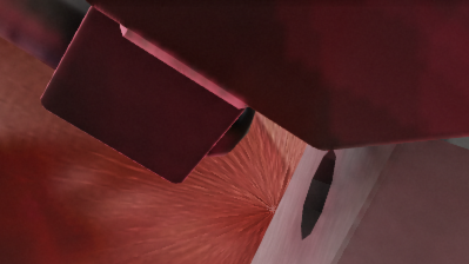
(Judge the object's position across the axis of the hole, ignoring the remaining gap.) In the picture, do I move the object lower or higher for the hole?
Move it lower in the picture.
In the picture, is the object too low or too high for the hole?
It's too high in the picture.
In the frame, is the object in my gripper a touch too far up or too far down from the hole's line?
up
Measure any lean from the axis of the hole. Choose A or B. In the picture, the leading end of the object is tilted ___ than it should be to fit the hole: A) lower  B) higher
A
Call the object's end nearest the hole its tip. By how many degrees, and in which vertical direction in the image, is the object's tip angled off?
12.7° down
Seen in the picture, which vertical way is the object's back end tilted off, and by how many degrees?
Up, 12.7°
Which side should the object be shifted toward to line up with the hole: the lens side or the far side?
the far side
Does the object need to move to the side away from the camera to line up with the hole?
Yes
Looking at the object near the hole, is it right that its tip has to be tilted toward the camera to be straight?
Yes
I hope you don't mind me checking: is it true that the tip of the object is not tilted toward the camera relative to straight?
Yes
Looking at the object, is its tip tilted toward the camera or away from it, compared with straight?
away
